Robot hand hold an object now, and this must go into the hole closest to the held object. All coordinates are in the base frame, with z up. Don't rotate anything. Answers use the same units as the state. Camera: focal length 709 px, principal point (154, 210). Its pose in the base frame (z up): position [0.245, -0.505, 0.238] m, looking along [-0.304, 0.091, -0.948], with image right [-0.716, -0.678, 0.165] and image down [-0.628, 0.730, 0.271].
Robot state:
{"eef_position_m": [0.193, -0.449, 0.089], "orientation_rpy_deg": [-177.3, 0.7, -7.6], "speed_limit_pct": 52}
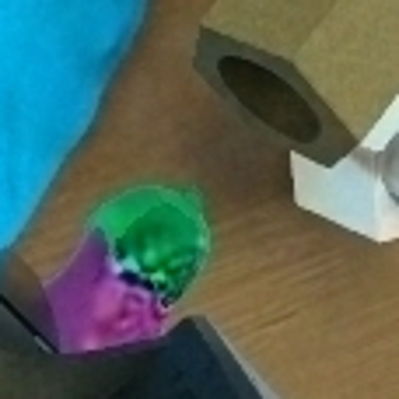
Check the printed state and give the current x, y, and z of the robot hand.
[0.193, -0.449, 0.089]
